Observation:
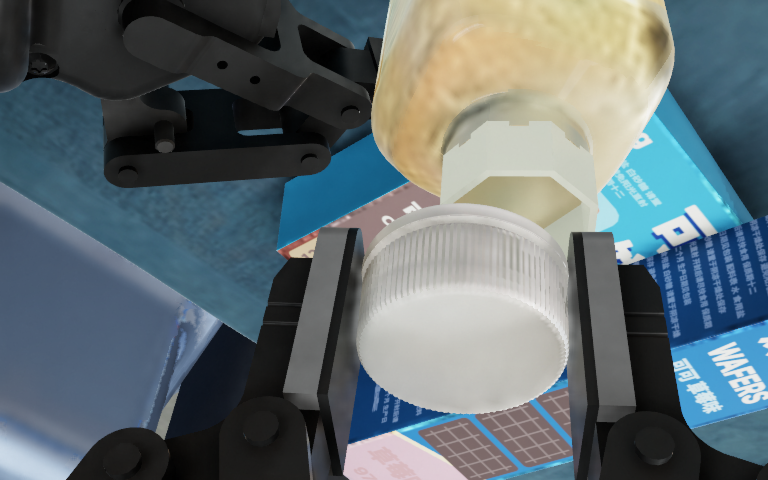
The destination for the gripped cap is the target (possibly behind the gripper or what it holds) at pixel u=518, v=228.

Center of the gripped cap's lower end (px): [464, 277]
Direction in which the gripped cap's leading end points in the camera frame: [0.09, -0.71, 0.69]
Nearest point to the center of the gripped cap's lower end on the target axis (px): [519, 283]
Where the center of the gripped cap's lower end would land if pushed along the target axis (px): [465, 222]
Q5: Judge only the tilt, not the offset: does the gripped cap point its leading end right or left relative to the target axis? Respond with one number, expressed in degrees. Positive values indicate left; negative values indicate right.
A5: 0
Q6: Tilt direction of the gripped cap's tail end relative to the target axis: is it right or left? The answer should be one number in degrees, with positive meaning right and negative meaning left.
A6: 0
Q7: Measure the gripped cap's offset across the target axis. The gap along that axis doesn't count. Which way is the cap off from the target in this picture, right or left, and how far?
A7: Left, 10 mm
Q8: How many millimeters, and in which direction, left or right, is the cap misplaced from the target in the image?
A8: 10 mm, left
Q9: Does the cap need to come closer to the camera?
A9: No.
